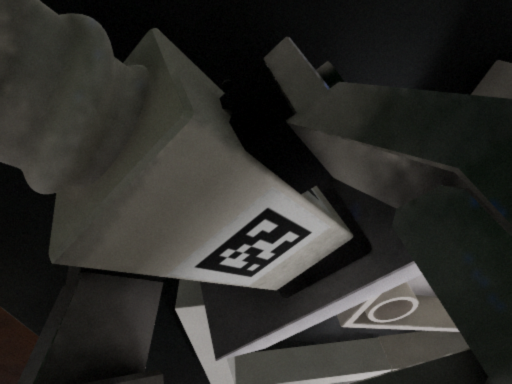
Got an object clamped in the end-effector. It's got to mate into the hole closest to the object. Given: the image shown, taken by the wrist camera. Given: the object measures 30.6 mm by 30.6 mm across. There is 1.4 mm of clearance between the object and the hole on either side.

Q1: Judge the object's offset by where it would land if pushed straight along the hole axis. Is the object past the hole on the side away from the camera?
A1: Yes
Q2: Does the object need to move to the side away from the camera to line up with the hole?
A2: No
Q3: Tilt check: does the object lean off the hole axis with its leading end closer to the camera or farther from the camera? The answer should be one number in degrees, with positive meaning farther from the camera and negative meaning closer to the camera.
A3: 1
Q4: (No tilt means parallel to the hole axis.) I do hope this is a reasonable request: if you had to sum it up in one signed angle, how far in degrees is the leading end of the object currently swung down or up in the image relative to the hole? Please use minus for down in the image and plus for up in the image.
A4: -3°
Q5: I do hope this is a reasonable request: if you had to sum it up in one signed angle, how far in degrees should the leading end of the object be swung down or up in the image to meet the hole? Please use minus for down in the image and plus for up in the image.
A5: +3°
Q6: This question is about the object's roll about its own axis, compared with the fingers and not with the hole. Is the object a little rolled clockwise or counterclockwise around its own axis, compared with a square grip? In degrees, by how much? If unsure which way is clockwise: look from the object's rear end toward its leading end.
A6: Counterclockwise, 8 deg
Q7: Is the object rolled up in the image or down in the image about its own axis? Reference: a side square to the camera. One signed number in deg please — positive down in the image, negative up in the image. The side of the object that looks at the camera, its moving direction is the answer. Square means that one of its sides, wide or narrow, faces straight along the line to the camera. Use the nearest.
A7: 29
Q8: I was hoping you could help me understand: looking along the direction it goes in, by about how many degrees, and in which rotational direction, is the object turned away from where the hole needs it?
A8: 5° counterclockwise
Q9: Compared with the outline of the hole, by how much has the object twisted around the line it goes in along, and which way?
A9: Anticlockwise, 5°.
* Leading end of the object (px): [291, 226]
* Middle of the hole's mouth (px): [302, 230]
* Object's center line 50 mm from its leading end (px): [170, 163]
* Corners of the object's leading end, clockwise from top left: [243, 219], [304, 169], [355, 237], [276, 291]
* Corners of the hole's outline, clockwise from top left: [251, 216], [320, 165], [375, 250], [282, 300]
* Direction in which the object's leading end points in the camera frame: [0.57, 0.34, 0.75]
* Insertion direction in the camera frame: [0.60, 0.30, 0.74]
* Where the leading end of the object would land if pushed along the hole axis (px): [295, 228]
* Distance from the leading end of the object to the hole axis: 2.7 mm
